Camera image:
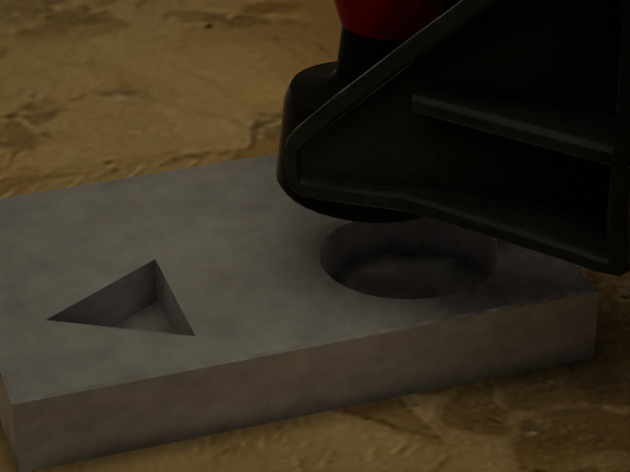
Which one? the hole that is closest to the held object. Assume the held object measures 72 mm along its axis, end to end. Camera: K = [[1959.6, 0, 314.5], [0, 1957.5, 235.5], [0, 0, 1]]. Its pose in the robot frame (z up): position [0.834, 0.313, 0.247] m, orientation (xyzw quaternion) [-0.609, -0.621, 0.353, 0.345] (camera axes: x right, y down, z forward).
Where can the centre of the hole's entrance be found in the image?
(409, 253)

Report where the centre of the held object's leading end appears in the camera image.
(365, 185)

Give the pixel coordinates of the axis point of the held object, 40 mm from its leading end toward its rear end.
(386, 15)

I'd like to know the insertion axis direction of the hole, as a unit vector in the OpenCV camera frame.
[0.00, 0.86, 0.51]

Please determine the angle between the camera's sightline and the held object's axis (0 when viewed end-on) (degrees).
63°

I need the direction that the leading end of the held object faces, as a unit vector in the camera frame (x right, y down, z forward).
[-0.10, 0.87, 0.47]

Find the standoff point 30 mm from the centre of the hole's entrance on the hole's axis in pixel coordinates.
(413, 136)

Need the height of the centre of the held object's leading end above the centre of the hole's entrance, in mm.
19.4 mm

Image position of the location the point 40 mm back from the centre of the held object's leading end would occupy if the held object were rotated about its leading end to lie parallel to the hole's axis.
(367, 18)

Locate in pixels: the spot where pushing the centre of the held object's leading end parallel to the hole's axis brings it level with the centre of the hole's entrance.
(364, 260)

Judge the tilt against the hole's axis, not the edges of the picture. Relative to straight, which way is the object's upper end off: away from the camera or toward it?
Its upper end is off away from the camera.

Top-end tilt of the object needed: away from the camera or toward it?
The top end needs tilting 3° toward the camera.

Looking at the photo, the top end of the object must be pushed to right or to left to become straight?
left

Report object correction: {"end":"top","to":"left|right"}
{"end":"top","to":"left"}

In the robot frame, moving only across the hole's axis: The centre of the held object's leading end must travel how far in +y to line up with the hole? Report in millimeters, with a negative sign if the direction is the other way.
10.2

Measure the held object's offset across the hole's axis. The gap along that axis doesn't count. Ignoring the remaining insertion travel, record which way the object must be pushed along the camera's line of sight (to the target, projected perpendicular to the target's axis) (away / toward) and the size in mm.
Away, 3.5 mm

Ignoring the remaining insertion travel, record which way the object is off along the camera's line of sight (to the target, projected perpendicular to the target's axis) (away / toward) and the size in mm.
Toward, 3.5 mm

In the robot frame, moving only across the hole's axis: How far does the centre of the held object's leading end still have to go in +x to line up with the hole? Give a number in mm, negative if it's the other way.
-3.3

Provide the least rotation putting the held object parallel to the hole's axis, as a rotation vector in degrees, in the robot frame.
[6, 2, 0]

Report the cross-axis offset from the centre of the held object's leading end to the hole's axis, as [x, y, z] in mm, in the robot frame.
[-3.3, 10.2, 0.0]

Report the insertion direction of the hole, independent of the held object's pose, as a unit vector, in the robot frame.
[0.00, 0.00, -1.00]
